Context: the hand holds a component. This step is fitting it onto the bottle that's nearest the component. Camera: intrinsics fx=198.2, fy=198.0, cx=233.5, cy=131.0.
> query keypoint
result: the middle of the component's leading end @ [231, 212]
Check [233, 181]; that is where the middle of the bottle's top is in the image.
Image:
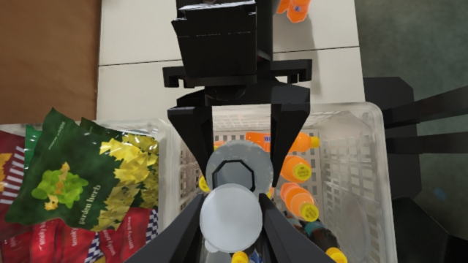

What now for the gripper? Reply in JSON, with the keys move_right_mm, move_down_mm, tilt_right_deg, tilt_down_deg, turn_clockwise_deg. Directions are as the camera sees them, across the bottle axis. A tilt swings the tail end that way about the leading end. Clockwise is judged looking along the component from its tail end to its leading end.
{"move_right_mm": 0.6, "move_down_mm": -15.1, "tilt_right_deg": -5, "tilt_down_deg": -1, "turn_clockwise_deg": 0}
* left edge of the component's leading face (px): [202, 212]
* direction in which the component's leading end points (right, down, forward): [-0.01, 0.09, 1.00]
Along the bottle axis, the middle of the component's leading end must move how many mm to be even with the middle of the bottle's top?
Hard to tell when looking along the axis: roughly 0 to 6 mm. A look from the side would settle it.
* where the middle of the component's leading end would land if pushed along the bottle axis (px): [232, 210]
